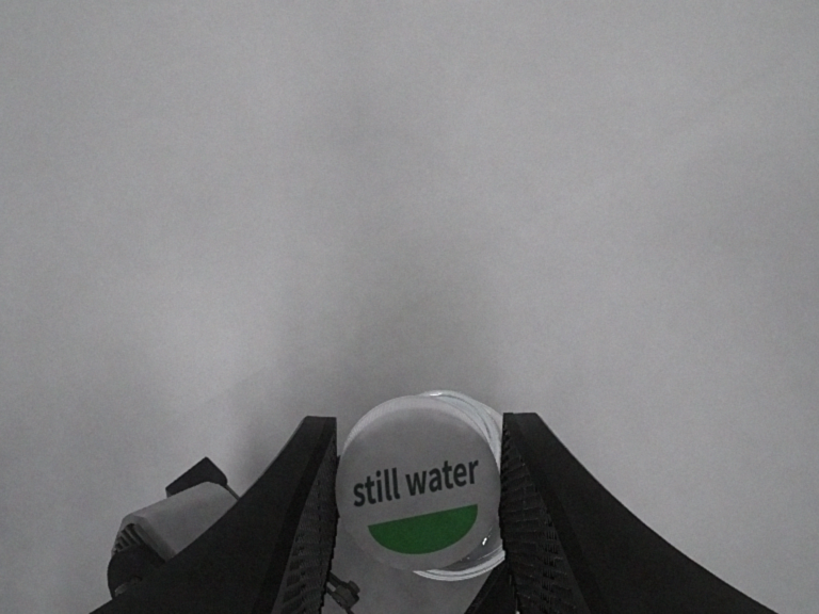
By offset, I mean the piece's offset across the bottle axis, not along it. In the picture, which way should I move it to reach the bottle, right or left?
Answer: right
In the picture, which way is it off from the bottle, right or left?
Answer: left
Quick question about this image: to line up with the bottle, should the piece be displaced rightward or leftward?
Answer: It should be displaced rightward.
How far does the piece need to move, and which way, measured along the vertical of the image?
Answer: 8.8 mm toward the top
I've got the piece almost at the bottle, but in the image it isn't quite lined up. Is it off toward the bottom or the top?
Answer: bottom
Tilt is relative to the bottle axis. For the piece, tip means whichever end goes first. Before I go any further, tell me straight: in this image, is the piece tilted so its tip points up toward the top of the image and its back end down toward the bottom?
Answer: Yes
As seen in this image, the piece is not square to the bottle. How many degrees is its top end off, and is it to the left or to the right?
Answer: 4.8 degrees, to the right
